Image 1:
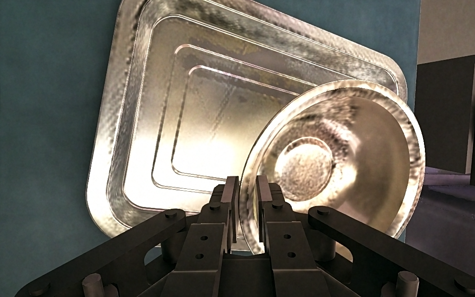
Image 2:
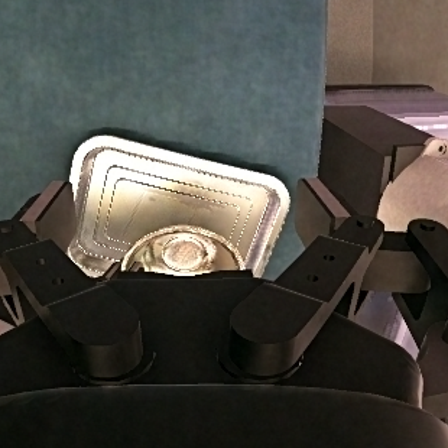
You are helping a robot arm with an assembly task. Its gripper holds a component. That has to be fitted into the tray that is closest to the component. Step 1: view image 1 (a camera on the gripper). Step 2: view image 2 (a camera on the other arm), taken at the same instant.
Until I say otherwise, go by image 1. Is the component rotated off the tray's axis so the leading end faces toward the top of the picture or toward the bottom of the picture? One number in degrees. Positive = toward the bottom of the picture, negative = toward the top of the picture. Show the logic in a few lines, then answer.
Leading end at [304, 169]
30 mm back along its center line: [328, 183]
If it were straight, that would be at [330, 178]
The difference has a component of 4.7 px toward the bottom of the picture
At about 1.54 px/mm, that's 4.7 / 1.54 = 3.1 mm
Its tail end leans asin(3.1 / 30) = 6° that way, so its leading end points toward the top of the picture
=> -6

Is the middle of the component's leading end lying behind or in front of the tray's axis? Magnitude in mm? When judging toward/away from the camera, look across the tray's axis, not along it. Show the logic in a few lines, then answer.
Image 1: leading end at [304, 169], tray at [277, 139]
Image 2: leading end at [184, 254], tray at [171, 230]
Let g be the gap along the axis, d the offset away from image 1's camera, and s the offset downward in image 1
s ≈ 16.7 mm
In image 1 it looks 24.1 mm out along the axis: 0.48 g + 0.87 d - 0.07 s = 24.1
In image 2 it looks 15.0 mm across the axis (right is positive): 0.95 d - 0.31 s = 15.0
Solving: g = 14.1 mm, d = 21.2 mm
=> 21.2 mm behind
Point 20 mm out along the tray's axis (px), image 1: [291, 142]
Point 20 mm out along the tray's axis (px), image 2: [170, 239]
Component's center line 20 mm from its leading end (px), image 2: [183, 264]
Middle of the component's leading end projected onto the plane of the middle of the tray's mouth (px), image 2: [183, 247]
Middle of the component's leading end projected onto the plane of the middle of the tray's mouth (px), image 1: [294, 166]

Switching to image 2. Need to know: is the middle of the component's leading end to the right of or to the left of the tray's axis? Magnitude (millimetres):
14.3 mm right

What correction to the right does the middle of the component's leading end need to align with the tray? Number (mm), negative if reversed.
-14.3
